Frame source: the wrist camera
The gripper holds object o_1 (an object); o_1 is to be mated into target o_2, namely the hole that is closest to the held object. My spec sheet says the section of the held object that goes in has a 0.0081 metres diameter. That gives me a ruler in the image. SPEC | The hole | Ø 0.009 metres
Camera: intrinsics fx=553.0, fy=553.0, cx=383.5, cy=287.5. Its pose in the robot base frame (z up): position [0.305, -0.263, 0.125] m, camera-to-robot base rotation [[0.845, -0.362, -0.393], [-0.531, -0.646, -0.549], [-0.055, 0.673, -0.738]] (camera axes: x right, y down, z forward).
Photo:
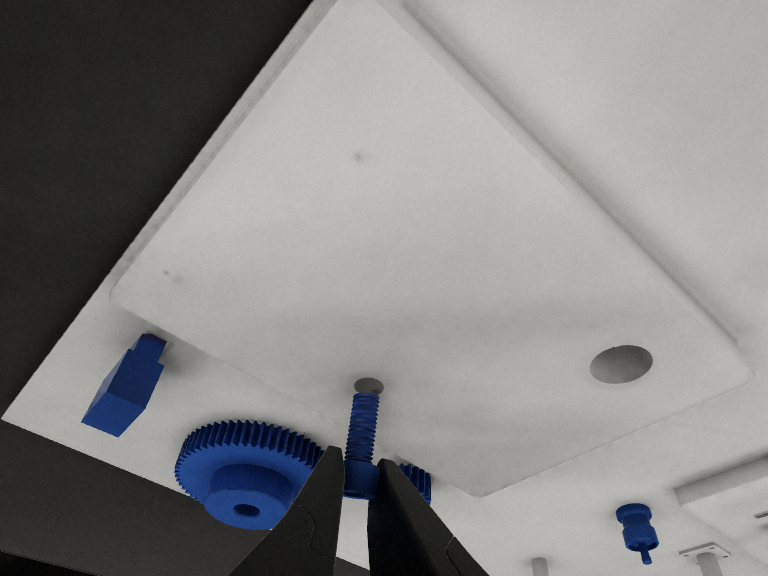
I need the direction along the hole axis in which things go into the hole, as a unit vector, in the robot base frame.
[0.00, 0.00, -1.00]
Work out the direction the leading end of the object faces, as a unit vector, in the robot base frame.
[0.21, 0.22, -0.95]
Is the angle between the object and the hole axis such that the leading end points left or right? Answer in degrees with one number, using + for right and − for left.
2.2
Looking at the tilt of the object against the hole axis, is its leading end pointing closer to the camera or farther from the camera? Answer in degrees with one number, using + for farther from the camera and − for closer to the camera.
-17.7
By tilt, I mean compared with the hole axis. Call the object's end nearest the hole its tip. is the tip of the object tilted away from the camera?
no
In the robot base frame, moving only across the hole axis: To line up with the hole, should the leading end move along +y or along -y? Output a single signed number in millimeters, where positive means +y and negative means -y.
-0.1
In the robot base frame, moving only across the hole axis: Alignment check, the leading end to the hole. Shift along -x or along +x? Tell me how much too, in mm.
0.5 mm +x
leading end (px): (366, 397)
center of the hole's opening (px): (369, 387)
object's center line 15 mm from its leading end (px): (359, 447)
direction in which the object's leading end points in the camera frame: [0.11, -0.86, 0.50]
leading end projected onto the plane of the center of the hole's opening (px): (367, 387)
